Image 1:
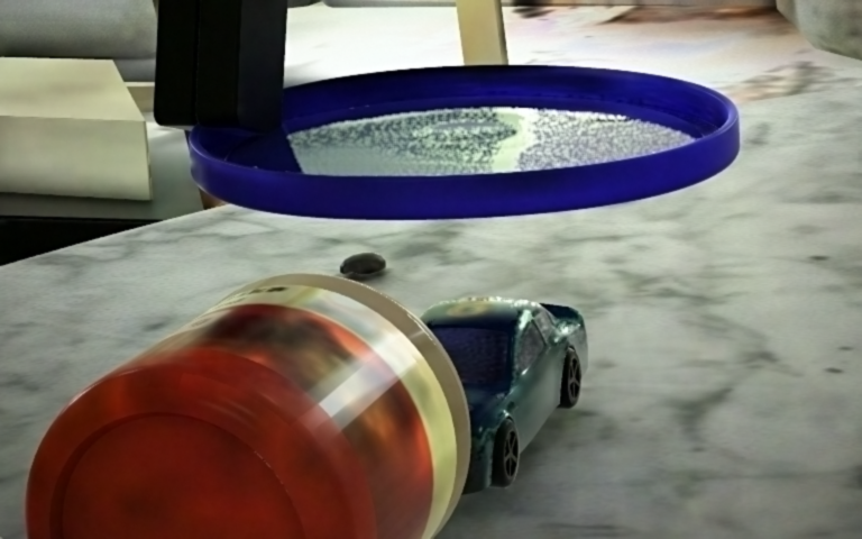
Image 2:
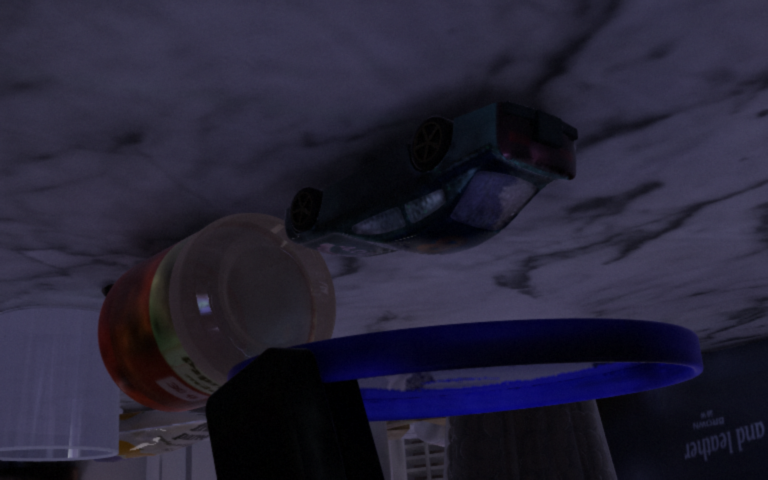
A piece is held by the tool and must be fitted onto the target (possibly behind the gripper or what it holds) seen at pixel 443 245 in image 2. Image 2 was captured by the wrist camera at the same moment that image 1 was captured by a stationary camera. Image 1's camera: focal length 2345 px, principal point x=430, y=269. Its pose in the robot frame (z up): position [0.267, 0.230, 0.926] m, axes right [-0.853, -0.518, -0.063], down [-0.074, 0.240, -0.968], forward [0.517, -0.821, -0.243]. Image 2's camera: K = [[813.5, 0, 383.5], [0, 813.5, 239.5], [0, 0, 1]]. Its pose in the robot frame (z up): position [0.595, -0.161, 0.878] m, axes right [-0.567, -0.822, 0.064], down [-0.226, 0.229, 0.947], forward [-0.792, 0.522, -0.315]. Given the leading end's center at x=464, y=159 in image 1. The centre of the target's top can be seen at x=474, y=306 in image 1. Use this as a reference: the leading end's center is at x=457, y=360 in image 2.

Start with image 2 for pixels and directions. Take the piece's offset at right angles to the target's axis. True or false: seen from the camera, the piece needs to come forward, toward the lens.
False

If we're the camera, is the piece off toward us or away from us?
toward us

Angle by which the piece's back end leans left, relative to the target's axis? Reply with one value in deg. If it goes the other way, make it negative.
-0.1

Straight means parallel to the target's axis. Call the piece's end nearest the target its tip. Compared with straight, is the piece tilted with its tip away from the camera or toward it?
It's tilted with its tip toward the camera.

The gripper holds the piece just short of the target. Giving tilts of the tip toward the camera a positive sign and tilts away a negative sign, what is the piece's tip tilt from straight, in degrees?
+1.7°

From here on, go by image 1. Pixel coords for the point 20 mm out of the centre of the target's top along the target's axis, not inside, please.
x=467, y=185

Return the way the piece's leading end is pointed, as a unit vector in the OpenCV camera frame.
[0.05, 0.96, 0.27]

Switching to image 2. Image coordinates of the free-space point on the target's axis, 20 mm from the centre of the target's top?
x=452, y=342

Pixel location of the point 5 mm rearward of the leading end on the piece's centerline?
x=460, y=386

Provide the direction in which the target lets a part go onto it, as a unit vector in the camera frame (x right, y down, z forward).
[-0.06, -0.95, 0.32]

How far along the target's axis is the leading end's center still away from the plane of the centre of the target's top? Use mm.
23.9 mm

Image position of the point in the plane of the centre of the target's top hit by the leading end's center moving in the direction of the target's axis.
x=446, y=242

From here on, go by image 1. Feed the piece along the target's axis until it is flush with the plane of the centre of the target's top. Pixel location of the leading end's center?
x=473, y=303
